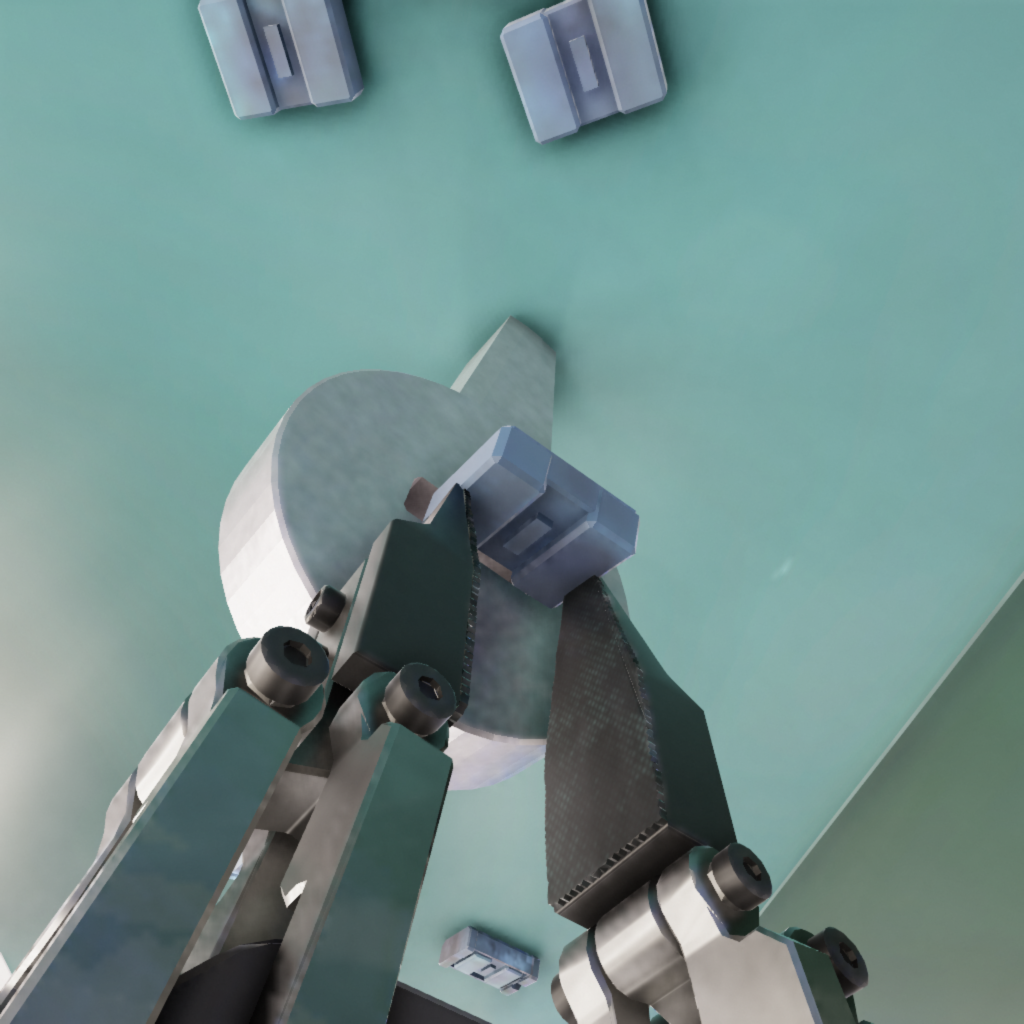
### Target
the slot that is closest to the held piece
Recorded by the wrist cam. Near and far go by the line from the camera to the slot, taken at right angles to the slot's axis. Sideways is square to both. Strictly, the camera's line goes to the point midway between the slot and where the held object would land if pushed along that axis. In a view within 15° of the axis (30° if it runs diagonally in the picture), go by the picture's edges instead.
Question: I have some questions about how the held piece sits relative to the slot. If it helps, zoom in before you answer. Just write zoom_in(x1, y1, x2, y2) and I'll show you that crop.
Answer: zoom_in(360, 390, 620, 650)
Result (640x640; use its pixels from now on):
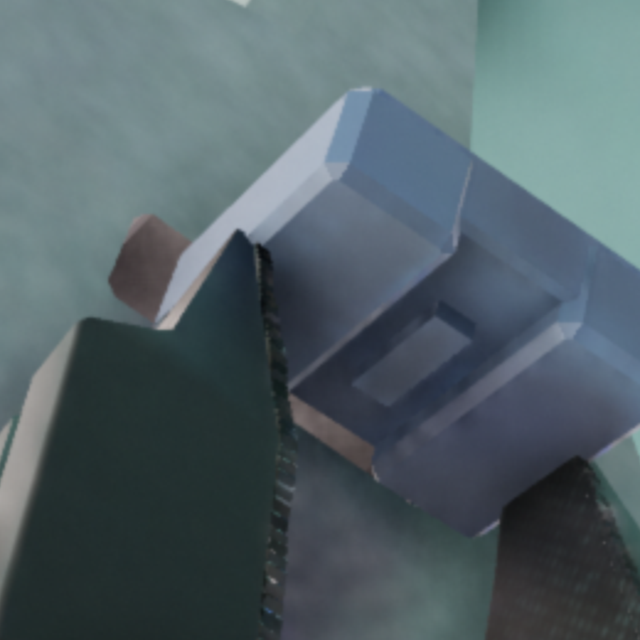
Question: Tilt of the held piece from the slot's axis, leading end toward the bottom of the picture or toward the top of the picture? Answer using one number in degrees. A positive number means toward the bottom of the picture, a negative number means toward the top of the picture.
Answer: -1.2
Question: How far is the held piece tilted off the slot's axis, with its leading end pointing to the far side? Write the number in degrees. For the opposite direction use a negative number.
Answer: +7.9
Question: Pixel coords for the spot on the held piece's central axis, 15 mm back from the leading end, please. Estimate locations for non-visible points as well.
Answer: (446, 301)
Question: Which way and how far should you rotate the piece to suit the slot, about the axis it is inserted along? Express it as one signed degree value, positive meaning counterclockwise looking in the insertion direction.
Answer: -1.9°
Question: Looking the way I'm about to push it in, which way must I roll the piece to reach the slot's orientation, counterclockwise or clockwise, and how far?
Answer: Clockwise, 1.9°.
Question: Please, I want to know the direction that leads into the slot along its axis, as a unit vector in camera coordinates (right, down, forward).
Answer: [-0.62, 0.55, 0.56]
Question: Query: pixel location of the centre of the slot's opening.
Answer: (283, 359)
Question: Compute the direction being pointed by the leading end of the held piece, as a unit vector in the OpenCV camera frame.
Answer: [-0.57, 0.48, 0.67]
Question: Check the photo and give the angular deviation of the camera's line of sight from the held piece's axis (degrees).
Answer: 45.4
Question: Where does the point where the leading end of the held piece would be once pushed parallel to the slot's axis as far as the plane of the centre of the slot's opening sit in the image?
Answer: (301, 421)
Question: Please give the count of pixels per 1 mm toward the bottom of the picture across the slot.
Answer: 13.2
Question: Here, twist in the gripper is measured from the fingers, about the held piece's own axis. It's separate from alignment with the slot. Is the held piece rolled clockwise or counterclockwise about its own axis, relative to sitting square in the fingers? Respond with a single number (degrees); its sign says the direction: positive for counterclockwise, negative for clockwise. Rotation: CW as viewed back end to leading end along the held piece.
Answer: +0.6
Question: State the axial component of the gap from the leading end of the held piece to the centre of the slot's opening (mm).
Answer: 3.0
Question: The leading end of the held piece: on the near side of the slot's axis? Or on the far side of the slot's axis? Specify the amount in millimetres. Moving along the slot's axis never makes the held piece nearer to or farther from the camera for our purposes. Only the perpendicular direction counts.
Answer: 3.4 mm to the near side
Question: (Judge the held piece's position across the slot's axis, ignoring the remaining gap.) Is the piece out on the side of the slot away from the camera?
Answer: No
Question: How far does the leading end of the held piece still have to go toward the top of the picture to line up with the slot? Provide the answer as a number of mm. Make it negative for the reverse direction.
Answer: +4.4
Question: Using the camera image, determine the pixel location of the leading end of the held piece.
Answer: (326, 399)
